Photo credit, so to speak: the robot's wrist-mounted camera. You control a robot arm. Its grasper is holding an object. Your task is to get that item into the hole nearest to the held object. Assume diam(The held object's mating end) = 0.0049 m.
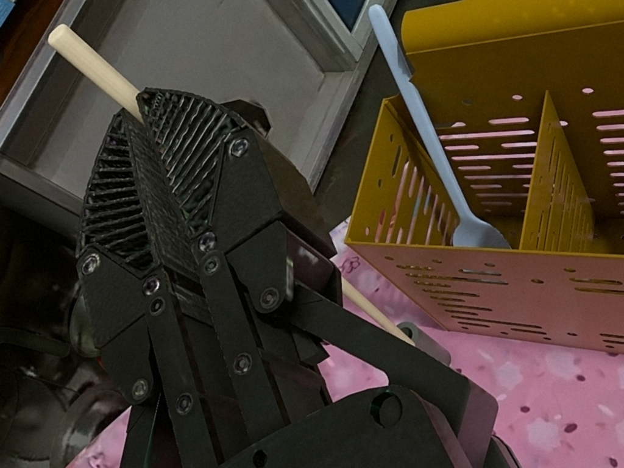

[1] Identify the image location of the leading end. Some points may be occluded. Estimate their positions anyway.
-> [412, 346]
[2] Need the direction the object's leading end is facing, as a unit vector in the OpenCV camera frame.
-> [0.55, 0.51, 0.67]
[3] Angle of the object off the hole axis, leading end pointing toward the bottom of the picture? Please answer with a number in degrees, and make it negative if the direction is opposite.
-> +7
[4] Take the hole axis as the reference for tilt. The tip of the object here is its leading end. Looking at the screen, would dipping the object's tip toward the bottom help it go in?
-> No
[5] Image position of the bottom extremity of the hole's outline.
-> [405, 342]
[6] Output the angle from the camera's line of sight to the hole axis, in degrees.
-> 29 degrees
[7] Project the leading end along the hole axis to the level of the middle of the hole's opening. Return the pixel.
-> [412, 346]
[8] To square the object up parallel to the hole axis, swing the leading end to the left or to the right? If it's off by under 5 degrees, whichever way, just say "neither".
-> neither
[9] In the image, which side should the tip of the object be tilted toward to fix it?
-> Left
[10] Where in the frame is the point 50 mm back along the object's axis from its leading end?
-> [365, 305]
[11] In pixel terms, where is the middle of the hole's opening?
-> [404, 335]
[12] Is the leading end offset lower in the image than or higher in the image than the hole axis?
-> Lower
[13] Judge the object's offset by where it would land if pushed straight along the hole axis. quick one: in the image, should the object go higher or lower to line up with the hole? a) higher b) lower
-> a
